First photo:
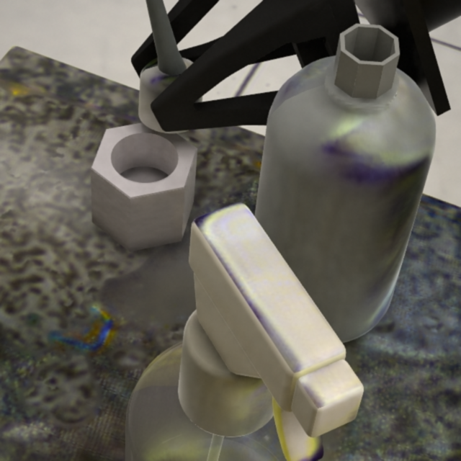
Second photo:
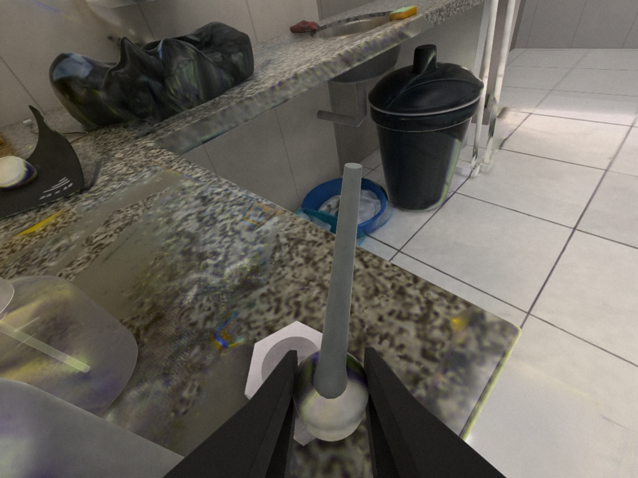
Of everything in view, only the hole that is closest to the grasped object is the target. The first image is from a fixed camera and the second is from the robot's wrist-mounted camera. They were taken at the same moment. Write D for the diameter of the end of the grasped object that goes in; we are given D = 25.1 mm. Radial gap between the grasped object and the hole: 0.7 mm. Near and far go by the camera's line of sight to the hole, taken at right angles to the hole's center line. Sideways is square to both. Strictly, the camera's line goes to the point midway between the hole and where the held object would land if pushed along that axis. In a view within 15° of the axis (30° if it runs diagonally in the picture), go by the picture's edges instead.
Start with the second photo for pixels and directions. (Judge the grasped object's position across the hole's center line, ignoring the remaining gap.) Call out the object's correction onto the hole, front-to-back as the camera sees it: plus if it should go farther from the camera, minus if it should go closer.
+22 mm
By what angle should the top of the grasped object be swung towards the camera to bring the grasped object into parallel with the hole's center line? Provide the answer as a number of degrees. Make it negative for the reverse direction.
-7.6
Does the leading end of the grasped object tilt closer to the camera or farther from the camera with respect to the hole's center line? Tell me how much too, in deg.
7.6° farther
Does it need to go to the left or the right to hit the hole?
left
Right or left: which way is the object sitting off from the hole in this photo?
right
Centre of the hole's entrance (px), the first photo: (144, 157)
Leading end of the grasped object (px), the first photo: (169, 114)
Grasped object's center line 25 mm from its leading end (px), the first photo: (173, 62)
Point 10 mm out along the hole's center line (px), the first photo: (145, 140)
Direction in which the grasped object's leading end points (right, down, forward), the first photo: [-0.09, 0.74, 0.66]
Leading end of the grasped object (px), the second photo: (330, 400)
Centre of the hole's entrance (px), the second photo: (291, 365)
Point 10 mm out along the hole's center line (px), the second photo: (286, 354)
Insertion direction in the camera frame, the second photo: [0.17, 0.72, 0.68]
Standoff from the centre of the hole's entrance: 3 mm
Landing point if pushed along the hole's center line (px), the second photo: (331, 403)
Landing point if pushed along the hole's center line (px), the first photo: (169, 120)
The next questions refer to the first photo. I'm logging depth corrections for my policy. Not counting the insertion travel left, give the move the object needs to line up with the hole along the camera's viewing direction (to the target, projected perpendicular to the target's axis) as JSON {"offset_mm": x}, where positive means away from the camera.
{"offset_mm": -21}
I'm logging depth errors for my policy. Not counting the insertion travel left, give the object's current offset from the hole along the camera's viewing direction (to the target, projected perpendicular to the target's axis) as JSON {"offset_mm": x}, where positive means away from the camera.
{"offset_mm": 21}
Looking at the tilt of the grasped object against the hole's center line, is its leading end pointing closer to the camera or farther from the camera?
Closer
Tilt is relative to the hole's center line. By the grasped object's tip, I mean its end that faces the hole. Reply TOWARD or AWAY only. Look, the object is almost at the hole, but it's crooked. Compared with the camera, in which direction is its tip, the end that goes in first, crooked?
TOWARD
